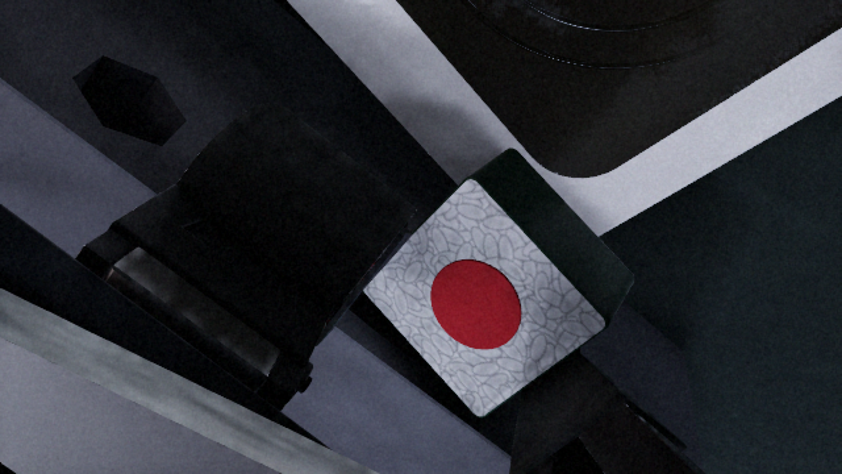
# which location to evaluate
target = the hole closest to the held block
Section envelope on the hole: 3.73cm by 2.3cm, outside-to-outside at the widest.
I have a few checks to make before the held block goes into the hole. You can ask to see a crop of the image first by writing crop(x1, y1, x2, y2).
crop(240, 124, 590, 474)
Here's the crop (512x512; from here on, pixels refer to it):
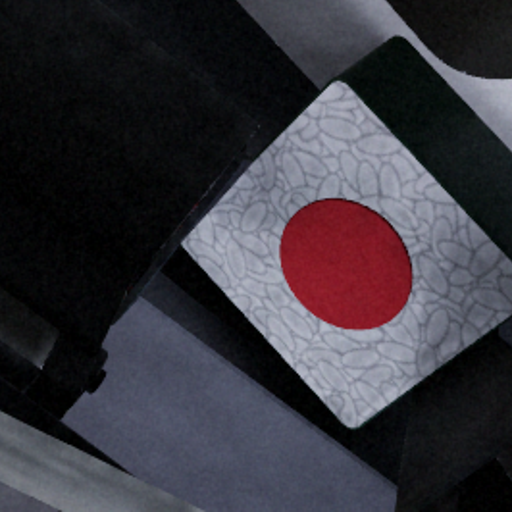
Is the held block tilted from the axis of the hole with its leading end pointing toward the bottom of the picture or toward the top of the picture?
down
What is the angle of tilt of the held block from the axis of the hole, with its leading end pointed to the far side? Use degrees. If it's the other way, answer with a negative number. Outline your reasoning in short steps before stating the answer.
If it were straight, the held block would be seen about 56° from end-on
It's seen about 52° from end-on
Its tail end leans 56 - 52 = 4° to the near side, so its leading end points to the far side
Answer: 4
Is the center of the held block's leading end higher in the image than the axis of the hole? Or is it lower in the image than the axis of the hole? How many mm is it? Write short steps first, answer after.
Leading end at (293, 303), hole at (261, 288)
Gap along the axis ≈ 4.7 mm
Pushed straight in, it lands at (272, 319)
Its miss has a component of 31.6 px toward the bottom of the picture
Scale that way ≈ 6.78 px/mm
Offset = 31.6 / 6.78 = 4.7 mm
Answer: lower, 4.7 mm
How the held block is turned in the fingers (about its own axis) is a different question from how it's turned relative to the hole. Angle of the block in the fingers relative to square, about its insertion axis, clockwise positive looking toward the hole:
+14°
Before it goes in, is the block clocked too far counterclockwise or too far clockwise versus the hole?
clockwise
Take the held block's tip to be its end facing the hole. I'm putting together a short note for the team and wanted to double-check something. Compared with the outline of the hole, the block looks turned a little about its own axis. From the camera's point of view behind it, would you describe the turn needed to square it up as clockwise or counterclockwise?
Counterclockwise
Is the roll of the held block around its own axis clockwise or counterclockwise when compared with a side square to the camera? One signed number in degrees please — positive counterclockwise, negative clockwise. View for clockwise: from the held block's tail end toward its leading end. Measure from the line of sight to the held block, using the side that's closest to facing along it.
3
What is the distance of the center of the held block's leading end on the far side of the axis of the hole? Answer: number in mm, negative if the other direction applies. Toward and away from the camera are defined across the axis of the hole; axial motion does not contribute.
-2.8
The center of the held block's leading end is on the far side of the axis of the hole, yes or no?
no
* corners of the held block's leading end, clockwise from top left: (173, 239), (242, 186), (403, 362), (350, 435)
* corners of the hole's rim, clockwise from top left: (182, 169), (360, 309), (345, 412), (145, 263)
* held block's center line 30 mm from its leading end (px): (431, 183)
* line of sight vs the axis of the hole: 55°
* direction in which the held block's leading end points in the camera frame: [-0.59, 0.59, 0.56]
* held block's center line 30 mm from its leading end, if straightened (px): (442, 187)
